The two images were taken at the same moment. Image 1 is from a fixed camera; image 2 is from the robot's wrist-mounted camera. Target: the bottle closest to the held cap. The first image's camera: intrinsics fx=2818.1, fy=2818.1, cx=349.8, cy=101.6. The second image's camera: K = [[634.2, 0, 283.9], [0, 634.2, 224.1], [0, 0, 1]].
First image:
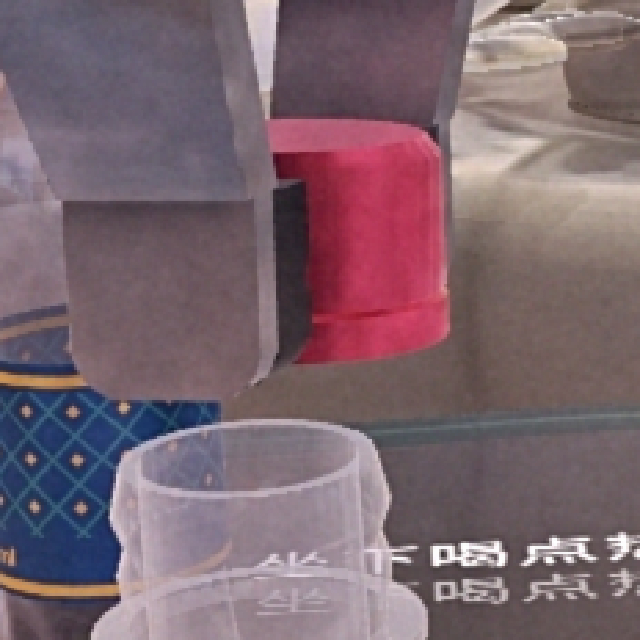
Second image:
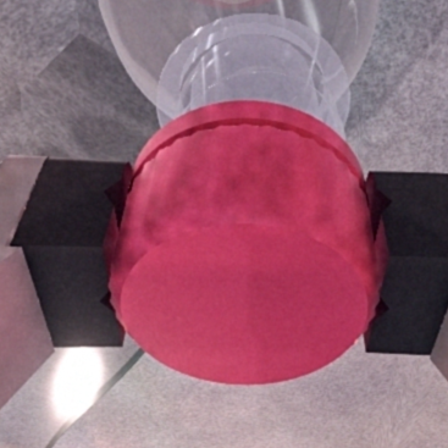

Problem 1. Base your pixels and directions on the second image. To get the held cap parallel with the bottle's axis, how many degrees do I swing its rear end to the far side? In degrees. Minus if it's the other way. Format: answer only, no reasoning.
2
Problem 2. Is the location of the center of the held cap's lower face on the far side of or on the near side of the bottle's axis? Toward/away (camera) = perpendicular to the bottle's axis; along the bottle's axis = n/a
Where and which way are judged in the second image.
Near side
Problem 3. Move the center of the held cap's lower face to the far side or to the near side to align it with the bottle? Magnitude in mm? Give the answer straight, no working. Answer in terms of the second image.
4 mm to the far side
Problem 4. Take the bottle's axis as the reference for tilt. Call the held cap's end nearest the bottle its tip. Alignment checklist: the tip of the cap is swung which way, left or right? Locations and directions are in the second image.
right
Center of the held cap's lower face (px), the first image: x=288, y=332
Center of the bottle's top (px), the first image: x=247, y=457
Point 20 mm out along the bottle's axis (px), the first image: x=232, y=256
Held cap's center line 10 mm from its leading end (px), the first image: x=285, y=230
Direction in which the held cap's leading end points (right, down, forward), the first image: [0.02, 0.99, 0.11]
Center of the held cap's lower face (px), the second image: x=249, y=202
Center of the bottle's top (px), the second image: x=261, y=171
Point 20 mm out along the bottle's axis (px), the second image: x=272, y=267
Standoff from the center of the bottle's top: 12 mm
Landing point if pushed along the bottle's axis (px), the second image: x=244, y=149
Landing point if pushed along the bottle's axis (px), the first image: x=296, y=450
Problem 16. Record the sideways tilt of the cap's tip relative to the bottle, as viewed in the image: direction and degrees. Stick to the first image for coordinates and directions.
Left, 3°
